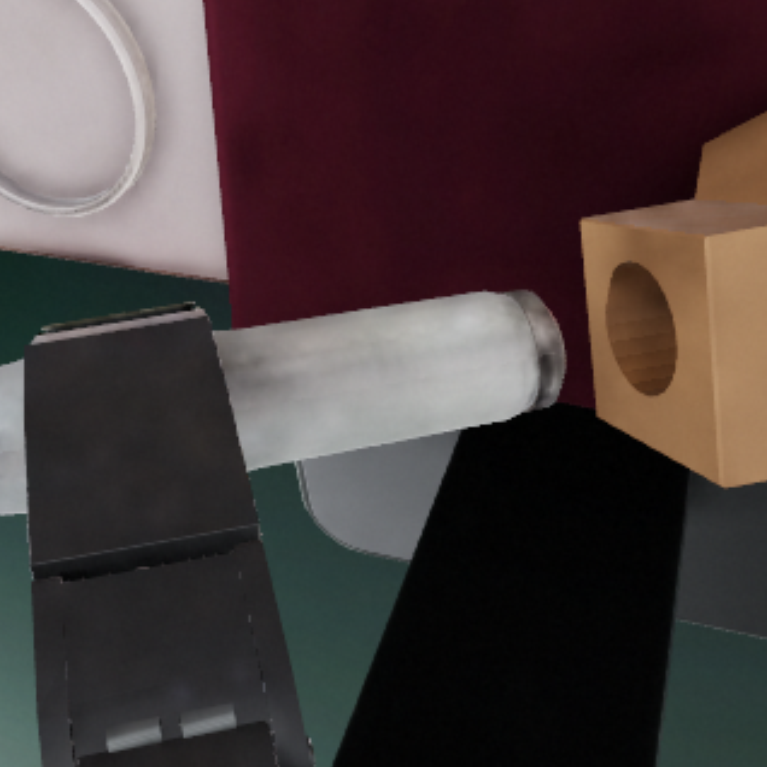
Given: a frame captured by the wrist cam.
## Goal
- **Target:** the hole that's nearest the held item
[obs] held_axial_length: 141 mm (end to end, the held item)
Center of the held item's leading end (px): [546, 346]
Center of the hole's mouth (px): [638, 329]
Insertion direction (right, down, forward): [0.98, -0.17, 0.04]
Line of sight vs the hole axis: 63 deg
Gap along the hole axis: 1.61 cm
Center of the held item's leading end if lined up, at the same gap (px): [556, 343]
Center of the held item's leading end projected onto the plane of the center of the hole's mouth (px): [626, 331]
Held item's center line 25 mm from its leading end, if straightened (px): [421, 368]
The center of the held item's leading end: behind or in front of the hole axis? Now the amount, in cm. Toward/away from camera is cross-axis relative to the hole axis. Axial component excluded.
0.48 cm behind
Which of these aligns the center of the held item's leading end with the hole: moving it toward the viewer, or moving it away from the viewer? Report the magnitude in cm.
0.48 cm toward
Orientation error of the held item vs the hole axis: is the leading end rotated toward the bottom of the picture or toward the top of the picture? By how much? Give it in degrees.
0 deg
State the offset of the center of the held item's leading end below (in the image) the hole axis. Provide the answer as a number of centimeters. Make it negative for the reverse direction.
0.02
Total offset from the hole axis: 0.48 cm
